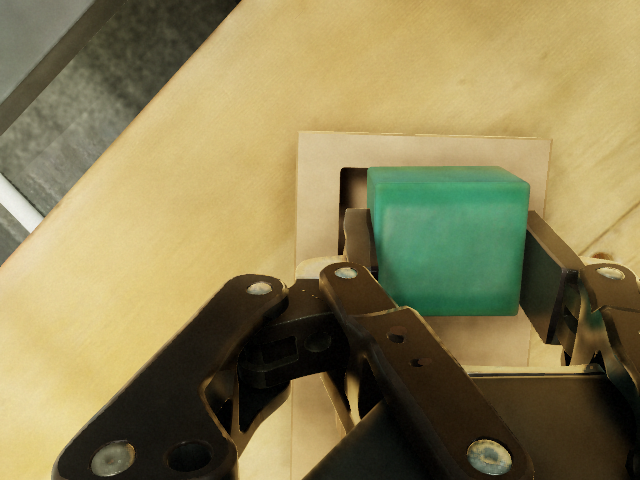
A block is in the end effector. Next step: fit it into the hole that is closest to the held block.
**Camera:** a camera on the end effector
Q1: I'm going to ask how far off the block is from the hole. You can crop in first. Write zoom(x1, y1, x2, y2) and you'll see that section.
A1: zoom(270, 40, 610, 380)
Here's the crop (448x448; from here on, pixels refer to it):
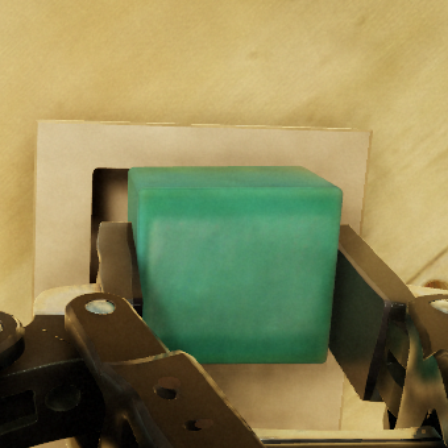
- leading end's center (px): (211, 245)
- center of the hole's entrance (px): (176, 252)
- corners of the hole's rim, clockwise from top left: (92, 167), (271, 172), (258, 334), (87, 328)
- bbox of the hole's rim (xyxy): [87, 167, 271, 334]
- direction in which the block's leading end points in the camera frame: [-0.01, -0.28, 0.96]
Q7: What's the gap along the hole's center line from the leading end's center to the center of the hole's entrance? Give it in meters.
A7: Hard to tell when looking along the axis: about 0.0000 to 0.0070 m. A look from the side would settle it.
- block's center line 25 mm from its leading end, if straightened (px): (229, 266)
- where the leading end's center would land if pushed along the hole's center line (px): (209, 241)
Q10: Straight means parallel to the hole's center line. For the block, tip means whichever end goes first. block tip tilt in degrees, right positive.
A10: -3
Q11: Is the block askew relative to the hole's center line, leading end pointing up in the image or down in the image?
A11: up
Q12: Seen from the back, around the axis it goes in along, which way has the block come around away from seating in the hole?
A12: Counterclockwise
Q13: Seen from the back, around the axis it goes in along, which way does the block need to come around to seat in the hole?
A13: Clockwise
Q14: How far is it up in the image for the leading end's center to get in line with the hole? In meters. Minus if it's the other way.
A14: -0.0027
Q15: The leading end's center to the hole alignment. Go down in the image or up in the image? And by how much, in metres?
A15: down, 0.0027 m
